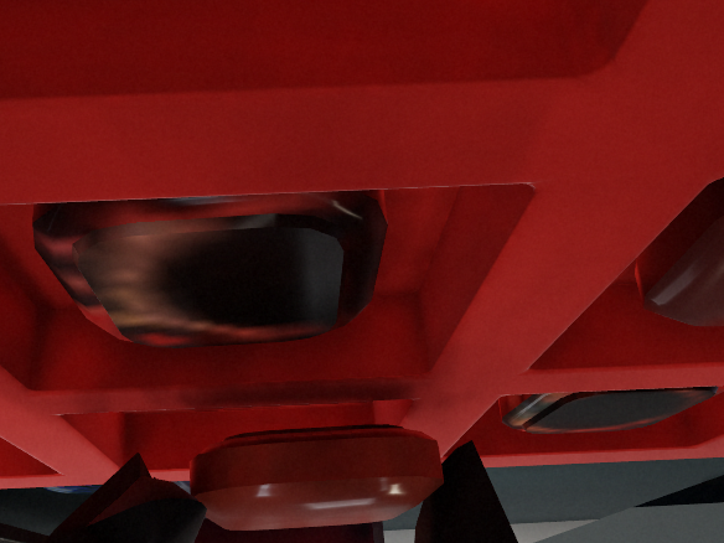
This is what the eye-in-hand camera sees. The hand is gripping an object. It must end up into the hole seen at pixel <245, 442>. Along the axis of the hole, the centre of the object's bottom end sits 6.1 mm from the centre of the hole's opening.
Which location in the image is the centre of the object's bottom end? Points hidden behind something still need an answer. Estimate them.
(307, 448)
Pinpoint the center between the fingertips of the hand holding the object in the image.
(308, 471)
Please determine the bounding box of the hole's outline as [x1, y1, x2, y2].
[58, 399, 425, 473]
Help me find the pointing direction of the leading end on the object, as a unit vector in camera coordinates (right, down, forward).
[-0.06, -0.93, 0.36]
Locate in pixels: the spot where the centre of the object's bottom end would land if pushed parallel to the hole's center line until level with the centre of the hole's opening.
(304, 406)
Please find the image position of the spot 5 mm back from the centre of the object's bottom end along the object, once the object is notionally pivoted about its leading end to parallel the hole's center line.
(310, 484)
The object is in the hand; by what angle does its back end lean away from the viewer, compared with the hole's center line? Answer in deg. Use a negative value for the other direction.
+1
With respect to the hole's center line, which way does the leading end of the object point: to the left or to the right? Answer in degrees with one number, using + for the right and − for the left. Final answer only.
-1
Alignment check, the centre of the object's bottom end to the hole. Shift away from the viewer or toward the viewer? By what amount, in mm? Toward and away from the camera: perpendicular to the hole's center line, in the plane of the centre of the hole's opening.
24.4 mm away
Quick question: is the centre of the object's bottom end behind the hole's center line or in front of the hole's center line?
in front
